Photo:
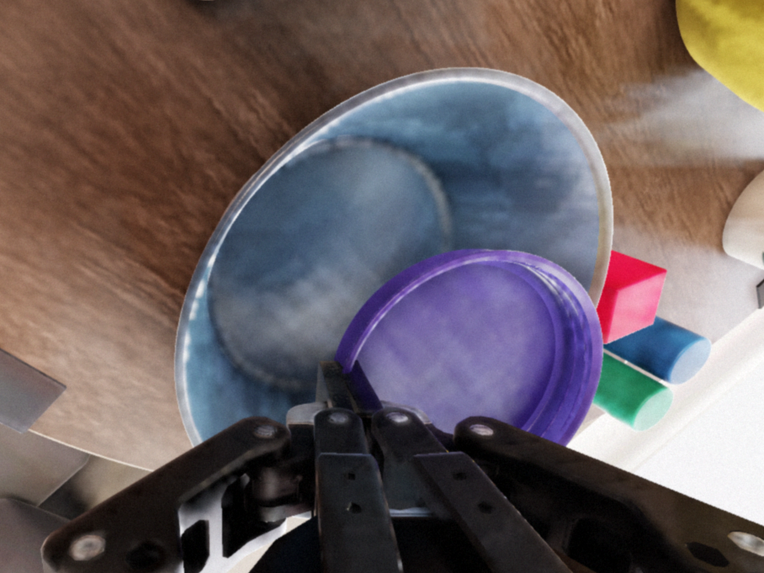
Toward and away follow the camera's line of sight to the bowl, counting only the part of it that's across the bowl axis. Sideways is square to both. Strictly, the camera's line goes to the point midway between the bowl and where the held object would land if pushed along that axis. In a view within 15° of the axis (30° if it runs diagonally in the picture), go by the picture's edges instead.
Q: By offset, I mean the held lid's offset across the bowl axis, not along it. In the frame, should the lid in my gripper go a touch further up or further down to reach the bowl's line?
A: up
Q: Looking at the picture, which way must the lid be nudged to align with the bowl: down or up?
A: Up
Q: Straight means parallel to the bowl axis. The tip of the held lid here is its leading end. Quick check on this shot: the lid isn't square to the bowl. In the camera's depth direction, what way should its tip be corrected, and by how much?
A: Toward the camera, 12°
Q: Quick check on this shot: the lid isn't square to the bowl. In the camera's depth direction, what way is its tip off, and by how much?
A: Away from the camera, 12°
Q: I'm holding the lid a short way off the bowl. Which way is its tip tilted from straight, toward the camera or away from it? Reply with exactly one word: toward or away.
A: away
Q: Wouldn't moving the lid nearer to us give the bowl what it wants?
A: Yes
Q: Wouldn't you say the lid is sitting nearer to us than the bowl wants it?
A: No
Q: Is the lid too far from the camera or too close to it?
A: Too far from the camera, by 12.6 mm.
